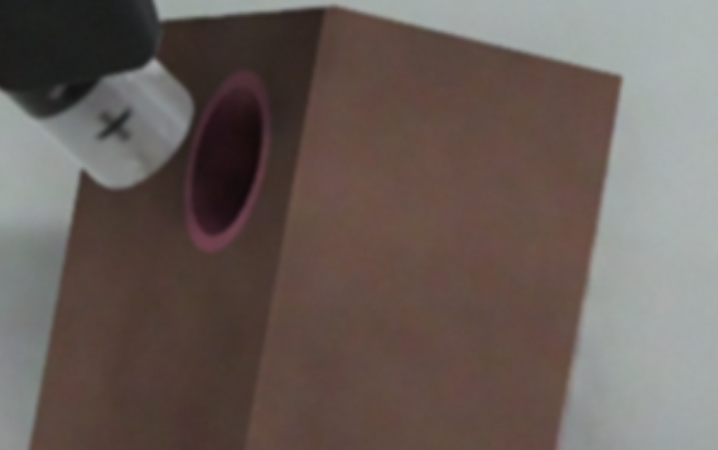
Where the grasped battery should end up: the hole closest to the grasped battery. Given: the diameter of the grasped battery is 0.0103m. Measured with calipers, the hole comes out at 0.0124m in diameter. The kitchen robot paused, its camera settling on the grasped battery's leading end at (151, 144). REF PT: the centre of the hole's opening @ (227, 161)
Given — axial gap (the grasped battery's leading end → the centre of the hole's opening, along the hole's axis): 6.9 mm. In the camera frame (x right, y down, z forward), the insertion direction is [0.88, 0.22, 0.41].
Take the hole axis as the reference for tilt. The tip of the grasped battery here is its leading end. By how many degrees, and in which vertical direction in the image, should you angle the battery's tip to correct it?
25.2° up

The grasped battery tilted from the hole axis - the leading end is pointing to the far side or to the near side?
Far side

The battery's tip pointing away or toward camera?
away
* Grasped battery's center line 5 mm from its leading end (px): (113, 108)
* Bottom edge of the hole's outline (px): (209, 236)
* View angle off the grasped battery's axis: 58.9 deg
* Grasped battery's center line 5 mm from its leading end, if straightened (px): (96, 131)
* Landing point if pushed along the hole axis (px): (227, 162)
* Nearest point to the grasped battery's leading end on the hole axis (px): (151, 143)
